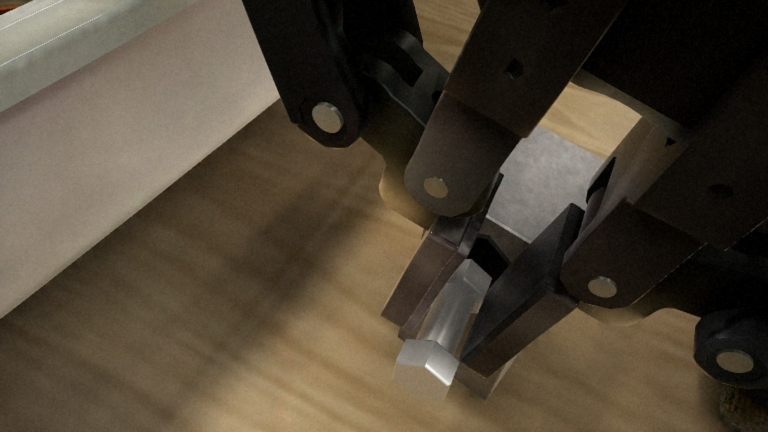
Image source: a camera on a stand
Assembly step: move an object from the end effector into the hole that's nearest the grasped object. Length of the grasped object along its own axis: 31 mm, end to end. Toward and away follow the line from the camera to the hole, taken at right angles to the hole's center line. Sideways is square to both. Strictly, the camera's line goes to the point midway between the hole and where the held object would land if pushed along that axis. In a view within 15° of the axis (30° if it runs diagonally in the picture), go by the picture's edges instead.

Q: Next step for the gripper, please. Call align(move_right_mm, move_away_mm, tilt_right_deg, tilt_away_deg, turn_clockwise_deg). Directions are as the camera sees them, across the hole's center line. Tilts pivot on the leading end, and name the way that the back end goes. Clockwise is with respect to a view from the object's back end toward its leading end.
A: align(0.2, -2.6, -13, 6, 0)
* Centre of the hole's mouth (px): (479, 260)
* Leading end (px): (465, 275)
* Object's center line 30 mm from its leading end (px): (421, 378)
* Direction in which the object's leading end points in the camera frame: [0.39, -0.63, 0.67]
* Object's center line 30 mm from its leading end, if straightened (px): (389, 364)
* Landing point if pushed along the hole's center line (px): (474, 265)
